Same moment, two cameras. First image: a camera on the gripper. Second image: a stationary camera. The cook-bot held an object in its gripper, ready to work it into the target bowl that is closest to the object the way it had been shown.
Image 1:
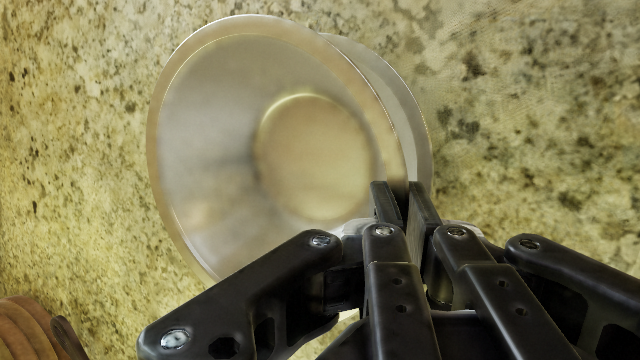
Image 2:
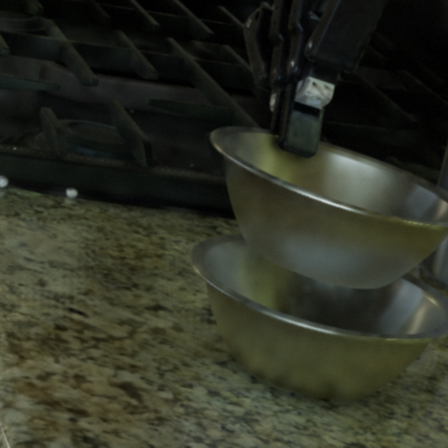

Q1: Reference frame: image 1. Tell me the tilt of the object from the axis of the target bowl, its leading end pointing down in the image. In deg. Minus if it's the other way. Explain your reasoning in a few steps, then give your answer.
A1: Leading end at (311, 160)
30 mm back along its center line: (278, 174)
If it were straight, that would be at (278, 169)
The difference has a component of 5.4 px down in the image
At about 2.12 px/mm, that's 5.4 / 2.12 = 2.5 mm
Its tail end leans asin(2.5 / 30) = 5° that way, so its leading end points up in the image
Final answer: -5
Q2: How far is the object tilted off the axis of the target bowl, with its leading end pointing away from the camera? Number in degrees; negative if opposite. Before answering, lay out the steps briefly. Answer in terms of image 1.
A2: Leading end at (311, 160)
30 mm back along its center line: (278, 174)
If it were straight, that would be at (278, 169)
The difference has a component of 0.9 px away from the camera
At about 1.68 px/mm, that's 0.9 / 1.68 = 0.5 mm
Its tail end leans asin(0.5 / 30) = 1° that way, so its leading end points toward the camera
Final answer: -1
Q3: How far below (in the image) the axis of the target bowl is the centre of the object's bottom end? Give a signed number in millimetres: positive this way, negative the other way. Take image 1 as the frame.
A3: -1.5
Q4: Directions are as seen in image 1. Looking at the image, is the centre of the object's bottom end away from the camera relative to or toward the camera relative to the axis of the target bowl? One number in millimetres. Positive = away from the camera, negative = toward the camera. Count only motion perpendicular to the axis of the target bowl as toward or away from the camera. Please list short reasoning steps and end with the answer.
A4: Image 1: leading end at (311, 160), target bowl at (307, 164)
Image 2: leading end at (314, 262), target bowl at (324, 283)
Let g be the gap along the axis, d the offset away from image 1's camera, and s the offset downward in image 1
s ≈ -1.5 mm
In image 1 it looks -2.7 mm out along the axis: 0.56 g + 0.83 d = -2.7
In image 2 it looks 9.5 mm out along the axis: 0.95 g - 0.2 d + 0.22 s = 9.5
Solving: g = 8.5 mm, d = -9.0 mm
Final answer: -9.0
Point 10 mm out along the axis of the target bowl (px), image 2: (329, 265)
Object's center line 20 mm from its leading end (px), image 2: (326, 226)
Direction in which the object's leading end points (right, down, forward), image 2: [-0.27, 0.94, 0.21]
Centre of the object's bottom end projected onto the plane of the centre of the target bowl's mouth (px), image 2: (310, 277)
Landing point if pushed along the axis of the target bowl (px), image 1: (320, 158)
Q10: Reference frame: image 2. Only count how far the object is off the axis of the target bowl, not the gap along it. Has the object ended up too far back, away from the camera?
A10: Yes
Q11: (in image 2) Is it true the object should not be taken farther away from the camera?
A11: Yes
